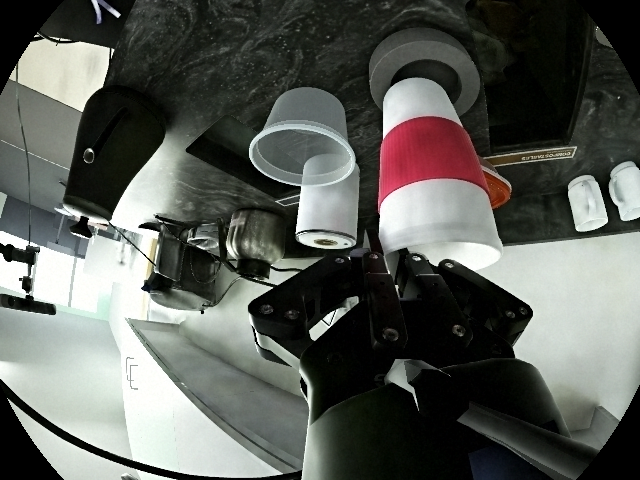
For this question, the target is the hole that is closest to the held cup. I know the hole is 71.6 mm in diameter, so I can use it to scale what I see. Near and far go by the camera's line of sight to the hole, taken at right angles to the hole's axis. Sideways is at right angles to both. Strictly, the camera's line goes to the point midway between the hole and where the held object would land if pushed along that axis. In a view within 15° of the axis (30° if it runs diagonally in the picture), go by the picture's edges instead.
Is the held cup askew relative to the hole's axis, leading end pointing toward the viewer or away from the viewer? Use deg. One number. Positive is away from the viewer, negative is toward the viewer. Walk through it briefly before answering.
Leading end at (416, 104)
50 mm back along its center line: (424, 139)
If it were straight, that would be at (423, 141)
The difference has a component of 2.2 px toward the viewer
At about 0.7 px/mm, that's 2.2 / 0.7 = 3.1 mm
Its rear end leans asin(3.1 / 50) = 4° that way, so its leading end points away from the viewer
Answer: +4
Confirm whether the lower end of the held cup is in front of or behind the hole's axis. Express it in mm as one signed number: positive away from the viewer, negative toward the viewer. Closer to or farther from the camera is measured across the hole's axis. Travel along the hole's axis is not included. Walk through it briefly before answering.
Leading end at (416, 104), hole at (426, 89)
Gap along the axis ≈ 3.9 mm
Pushed straight in, it lands at (415, 101)
Its miss has a component of 10.9 px away from the viewer
Scale that way ≈ 0.74 px/mm
Offset = 10.9 / 0.74 = 14.7 mm
Answer: +14.7
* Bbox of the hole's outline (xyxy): [390, 59, 461, 114]
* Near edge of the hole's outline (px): (419, 59)
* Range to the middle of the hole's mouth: 25.4 cm
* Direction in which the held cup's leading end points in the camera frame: [0.10, -0.94, 0.33]
